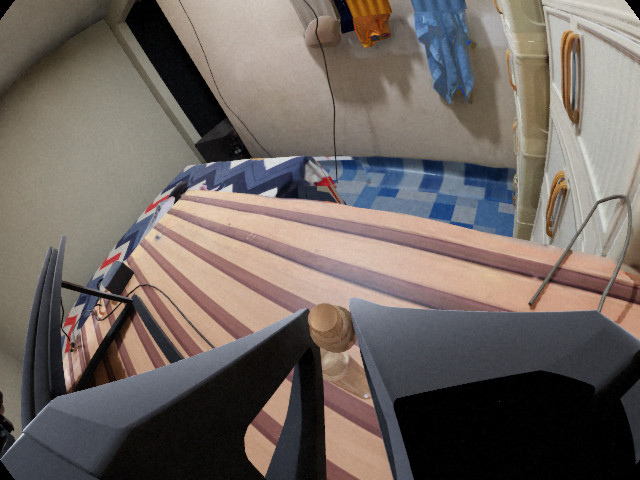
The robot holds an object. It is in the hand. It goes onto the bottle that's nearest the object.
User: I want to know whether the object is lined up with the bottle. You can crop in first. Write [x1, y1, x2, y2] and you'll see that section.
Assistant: [260, 250, 420, 410]
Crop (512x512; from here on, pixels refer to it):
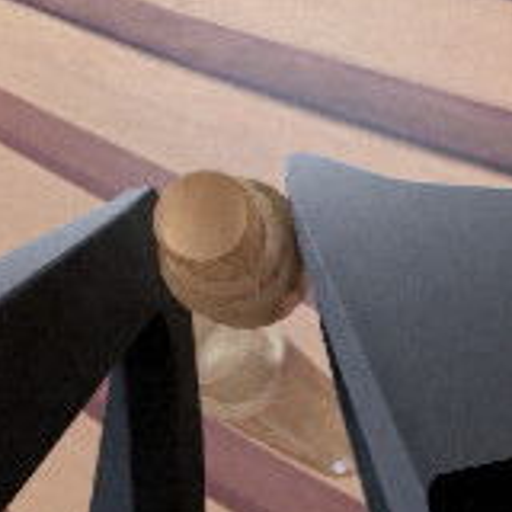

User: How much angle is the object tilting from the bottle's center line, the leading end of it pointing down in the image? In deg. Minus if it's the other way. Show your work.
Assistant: Leading end at (248, 265)
20 mm back along its center line: (219, 236)
If it were straight, that would be at (174, 184)
The difference has a component of 54.1 px down in the image
At about 10.15 px/mm, that's 54.1 / 10.15 = 5.3 mm
Its rear end leans asin(5.3 / 20) = 15° that way, so its leading end points up in the image
So: -15

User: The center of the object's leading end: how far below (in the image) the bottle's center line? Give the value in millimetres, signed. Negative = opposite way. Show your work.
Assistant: Leading end at (248, 265), bottle at (204, 340)
Gap along the axis ≈ 5.1 mm
Pushed straight on, it lands at (263, 282)
Its miss has a component of 49.3 px up in the image
Scale that way ≈ 8.21 px/mm
Offset = 49.3 / 8.21 = 6.0 mm
So: -6.0

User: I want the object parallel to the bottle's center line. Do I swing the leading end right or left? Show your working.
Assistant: Leading end at (248, 265)
20 mm back along its center line: (219, 236)
If it were straight, that would be at (174, 184)
The difference has a component of 41.5 px right
At about 10.88 px/mm, that's 41.5 / 10.88 = 3.8 mm
Its rear end leans asin(3.8 / 20) = 11° that way, so its leading end points left
So: right
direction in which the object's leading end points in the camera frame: [0.18, 0.45, 0.87]
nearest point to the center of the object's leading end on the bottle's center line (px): (186, 326)
